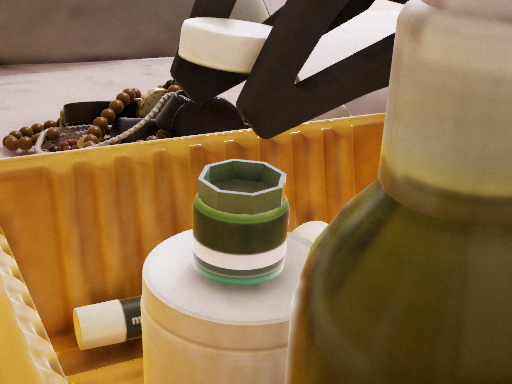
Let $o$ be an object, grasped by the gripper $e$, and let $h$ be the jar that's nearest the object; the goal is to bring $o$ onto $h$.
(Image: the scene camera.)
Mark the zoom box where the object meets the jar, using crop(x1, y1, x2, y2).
crop(80, 0, 350, 270)
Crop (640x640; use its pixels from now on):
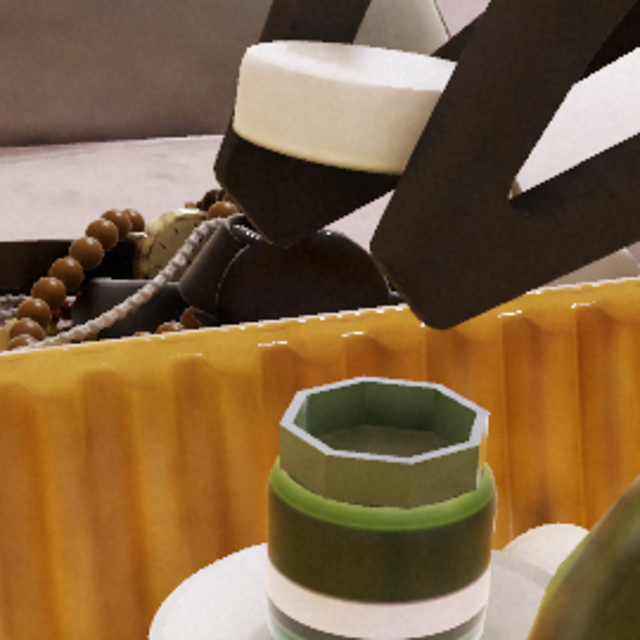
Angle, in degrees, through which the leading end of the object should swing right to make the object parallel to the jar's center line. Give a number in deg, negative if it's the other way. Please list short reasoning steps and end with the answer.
Leading end at (369, 147)
10 mm back along its center line: (380, 61)
If it were straight, that would be at (372, 61)
The difference has a component of 8.2 px right
At about 8.76 px/mm, that's 8.2 / 8.76 = 0.9 mm
Its back end leans asin(0.9 / 10) = 5° that way, so its leading end points left
Answer: +5
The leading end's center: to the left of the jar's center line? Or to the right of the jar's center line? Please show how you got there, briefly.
Leading end at (369, 147), jar at (386, 416)
Gap along the axis ≈ 34.2 mm
Pushed straight on, it lands at (362, 415)
Its miss has a component of 24.1 px left
Scale that way ≈ 8.02 px/mm
Offset = 24.1 / 8.02 = 3.0 mm
Answer: left
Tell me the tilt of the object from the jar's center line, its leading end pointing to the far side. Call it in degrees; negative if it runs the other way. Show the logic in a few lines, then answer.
Leading end at (369, 147)
10 mm back along its center line: (380, 61)
If it were straight, that would be at (372, 61)
The difference has a component of 1.6 px to the far side
At about 2.03 px/mm, that's 1.6 / 2.03 = 0.8 mm
Its back end leans asin(0.8 / 10) = 5° that way, so its leading end points to the near side
Answer: -5
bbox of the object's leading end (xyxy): [233, 116, 505, 181]
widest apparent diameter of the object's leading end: 274 px
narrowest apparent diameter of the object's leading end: 55 px
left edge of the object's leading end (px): (232, 129)
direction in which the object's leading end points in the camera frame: [-0.13, 0.93, 0.36]
